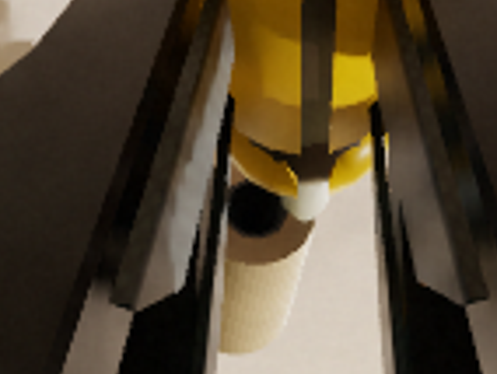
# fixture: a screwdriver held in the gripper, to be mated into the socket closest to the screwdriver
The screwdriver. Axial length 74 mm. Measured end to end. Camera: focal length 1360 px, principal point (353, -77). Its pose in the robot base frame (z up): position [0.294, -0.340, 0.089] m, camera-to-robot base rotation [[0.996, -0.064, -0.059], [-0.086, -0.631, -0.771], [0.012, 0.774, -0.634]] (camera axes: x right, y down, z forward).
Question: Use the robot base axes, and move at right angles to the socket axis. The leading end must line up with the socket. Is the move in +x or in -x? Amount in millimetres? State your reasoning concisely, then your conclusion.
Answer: Move right ≈ -5.4 mm, along [0.95, -0.23, 0.19]
Move away from the camera ≈ -0.9 mm, along [0.19, -0.05, -0.98]
x: -5.4 × 0.95 + -0.9 × 0.19 = -5.3 mm
Answer: -x, 5.3 mm
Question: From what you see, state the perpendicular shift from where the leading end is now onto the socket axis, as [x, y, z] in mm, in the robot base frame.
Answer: [-5.3, 1.3, -0.2]
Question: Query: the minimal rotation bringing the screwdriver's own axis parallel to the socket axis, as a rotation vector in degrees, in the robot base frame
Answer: [-9, 2, -7]
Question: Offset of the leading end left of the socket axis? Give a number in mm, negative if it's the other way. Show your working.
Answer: Leading end at (304, 207), socket at (255, 208)
Gap along the axis ≈ 1.2 mm
Pushed straight in, it lands at (303, 212)
Its miss has a component of 47.8 px right
Scale that way ≈ 8.8 px/mm
Offset = 47.8 / 8.8 = 5.4 mm
Answer: -5.4
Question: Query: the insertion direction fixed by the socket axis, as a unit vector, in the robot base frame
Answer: [-0.24, -0.97, 0.00]
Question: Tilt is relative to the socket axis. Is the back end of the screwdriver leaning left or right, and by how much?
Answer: Left, 5°
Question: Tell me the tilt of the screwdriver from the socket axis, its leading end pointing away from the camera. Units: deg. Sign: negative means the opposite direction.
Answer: 11
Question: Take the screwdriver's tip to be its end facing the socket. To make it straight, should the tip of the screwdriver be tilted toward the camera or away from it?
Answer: The tip should be tilted 11° toward the camera.
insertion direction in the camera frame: [-0.16, 0.63, 0.76]
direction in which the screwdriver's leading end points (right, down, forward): [-0.03, 0.50, 0.87]
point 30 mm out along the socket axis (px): (286, 63)
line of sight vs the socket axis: 28 deg
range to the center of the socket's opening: 15.8 cm
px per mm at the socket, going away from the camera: 8.0
